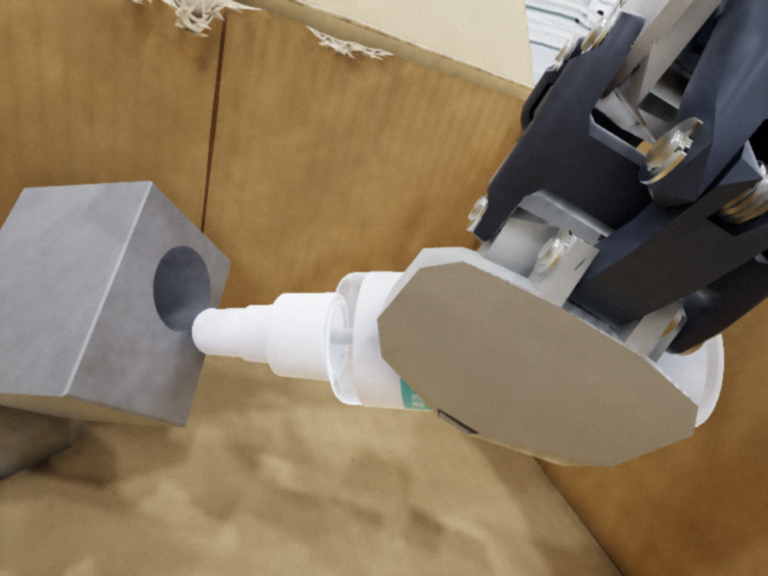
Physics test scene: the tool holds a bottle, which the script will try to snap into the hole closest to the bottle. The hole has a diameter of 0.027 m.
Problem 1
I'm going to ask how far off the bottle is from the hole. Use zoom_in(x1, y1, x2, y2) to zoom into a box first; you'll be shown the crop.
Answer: zoom_in(70, 170, 400, 500)
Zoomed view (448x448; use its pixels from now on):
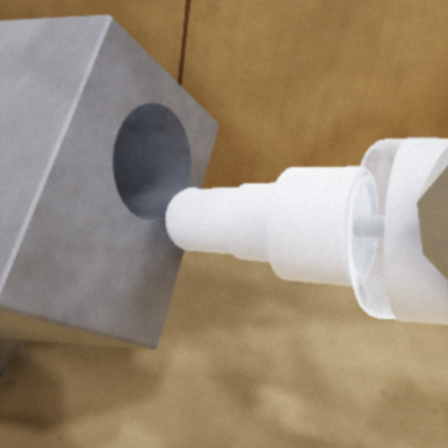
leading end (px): [183, 218]
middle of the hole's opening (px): [155, 161]
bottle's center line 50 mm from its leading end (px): [386, 227]
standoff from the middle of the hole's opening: 3.0 mm
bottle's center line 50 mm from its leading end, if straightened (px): [385, 223]
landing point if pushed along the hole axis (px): [172, 218]
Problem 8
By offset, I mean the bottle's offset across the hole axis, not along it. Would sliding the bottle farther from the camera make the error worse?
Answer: Yes
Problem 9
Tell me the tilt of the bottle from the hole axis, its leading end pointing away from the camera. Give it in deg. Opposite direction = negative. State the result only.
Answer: -0.4
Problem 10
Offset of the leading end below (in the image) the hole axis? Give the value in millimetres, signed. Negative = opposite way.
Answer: 13.2
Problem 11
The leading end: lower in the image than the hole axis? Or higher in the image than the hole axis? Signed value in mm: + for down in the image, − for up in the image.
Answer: 13.2
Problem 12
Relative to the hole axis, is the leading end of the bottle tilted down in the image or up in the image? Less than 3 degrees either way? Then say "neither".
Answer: neither
